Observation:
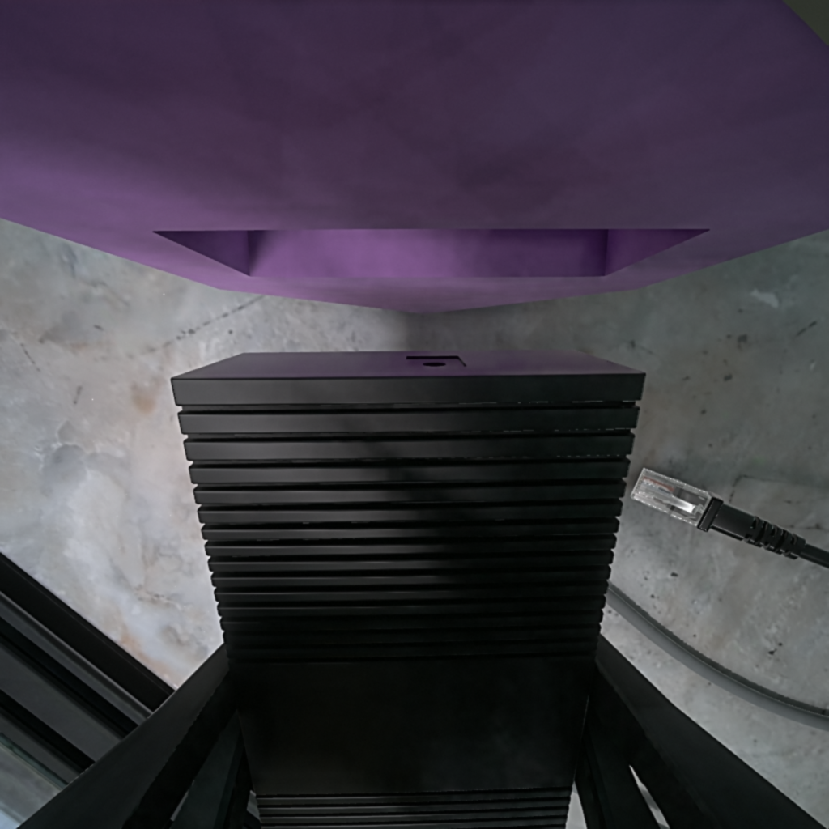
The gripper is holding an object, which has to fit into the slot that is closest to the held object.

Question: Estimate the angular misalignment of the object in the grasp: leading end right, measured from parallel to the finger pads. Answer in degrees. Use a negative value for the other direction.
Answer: 0
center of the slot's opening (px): (425, 258)
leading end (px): (409, 361)
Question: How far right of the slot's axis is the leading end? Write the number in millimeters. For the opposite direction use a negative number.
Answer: -2.6
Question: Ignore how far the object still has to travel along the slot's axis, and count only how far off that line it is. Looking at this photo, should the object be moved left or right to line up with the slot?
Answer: It should be moved right.
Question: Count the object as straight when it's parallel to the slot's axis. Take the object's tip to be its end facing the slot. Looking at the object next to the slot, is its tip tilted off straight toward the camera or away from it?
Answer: Its tip is tilted off toward the camera.
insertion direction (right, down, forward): [0.00, -0.99, -0.15]
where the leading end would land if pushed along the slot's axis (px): (410, 261)
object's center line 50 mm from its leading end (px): (412, 597)
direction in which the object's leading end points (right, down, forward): [-0.01, -0.95, -0.30]
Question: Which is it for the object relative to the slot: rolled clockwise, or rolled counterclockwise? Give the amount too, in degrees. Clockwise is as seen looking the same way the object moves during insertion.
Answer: clockwise, 2 degrees
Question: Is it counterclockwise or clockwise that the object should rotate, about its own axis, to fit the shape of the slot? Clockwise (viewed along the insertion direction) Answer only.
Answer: counterclockwise
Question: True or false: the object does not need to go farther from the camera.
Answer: True
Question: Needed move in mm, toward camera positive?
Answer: 1.5 mm
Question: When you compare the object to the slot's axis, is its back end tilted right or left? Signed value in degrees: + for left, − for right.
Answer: -1
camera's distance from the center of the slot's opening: 6.6 cm
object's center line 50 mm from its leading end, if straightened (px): (409, 624)
